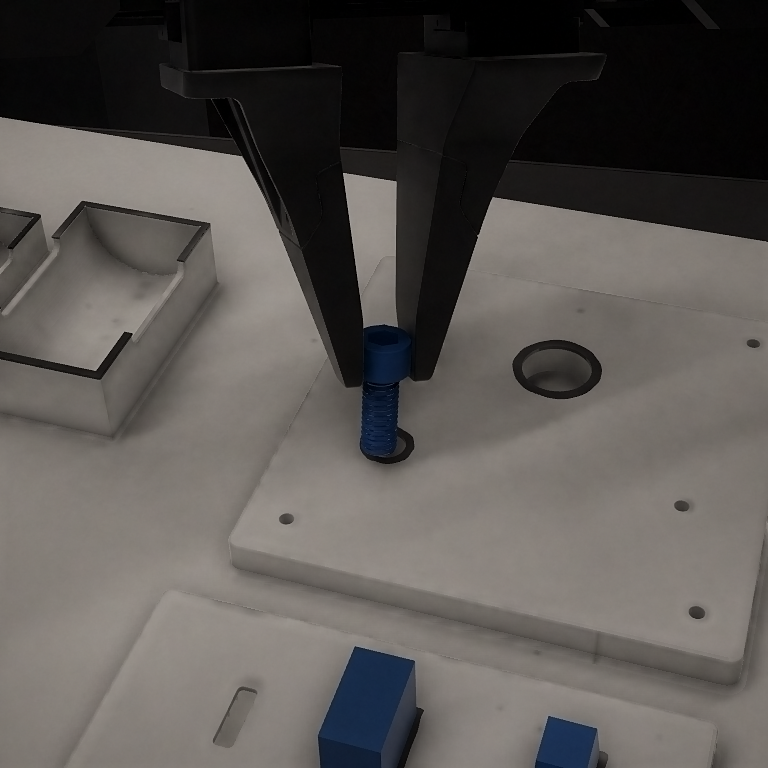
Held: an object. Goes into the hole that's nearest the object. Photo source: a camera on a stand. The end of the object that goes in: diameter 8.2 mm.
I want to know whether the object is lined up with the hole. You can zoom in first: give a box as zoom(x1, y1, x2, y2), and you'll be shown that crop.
zoom(270, 350, 450, 530)
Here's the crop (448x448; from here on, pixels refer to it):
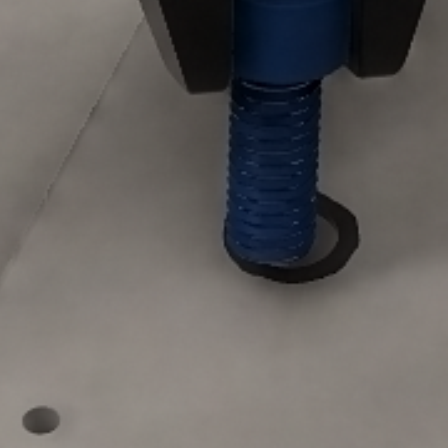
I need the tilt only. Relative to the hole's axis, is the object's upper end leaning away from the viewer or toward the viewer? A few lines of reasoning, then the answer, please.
If it were straight, the object would be seen about 46° from end-on
It's seen about 57° from end-on
Its upper end leans 57 - 46 = 11° away from the viewer, so its bottom points toward the viewer
=> Away
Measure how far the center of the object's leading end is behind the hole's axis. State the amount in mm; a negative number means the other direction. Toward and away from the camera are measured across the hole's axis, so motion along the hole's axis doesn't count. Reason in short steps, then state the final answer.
Bottom at (270,243), hole at (291,234)
Gap along the axis ≈ 3.7 mm
Pushed straight in, it lands at (271,272)
Its miss has a component of 37.3 px toward the viewer
Scale that way ≈ 7.48 px/mm
Offset = 37.3 / 7.48 = 5.0 mm
=> -5.0
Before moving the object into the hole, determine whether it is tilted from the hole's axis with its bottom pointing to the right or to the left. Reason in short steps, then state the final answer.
Bottom at (270,243)
20 mm back along its center line: (278,54)
If it were straight, that would be at (264,80)
The difference has a component of 14.6 px to the right
At about 11.28 px/mm, that's 14.6 / 11.28 = 1.3 mm
Its upper end leans asin(1.3 / 20) = 4° that way, so its bottom points to the left
=> Left
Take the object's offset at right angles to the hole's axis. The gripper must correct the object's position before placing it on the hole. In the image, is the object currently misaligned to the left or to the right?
To the left
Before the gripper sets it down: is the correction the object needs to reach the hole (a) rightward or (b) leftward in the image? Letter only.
a
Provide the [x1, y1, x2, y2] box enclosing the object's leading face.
[225, 219, 315, 268]
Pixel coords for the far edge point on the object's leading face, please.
(269,219)
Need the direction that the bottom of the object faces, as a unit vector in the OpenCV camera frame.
[-0.04, 0.86, 0.50]
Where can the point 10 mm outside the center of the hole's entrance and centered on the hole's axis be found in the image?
(288,156)
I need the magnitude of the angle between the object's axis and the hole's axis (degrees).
12°
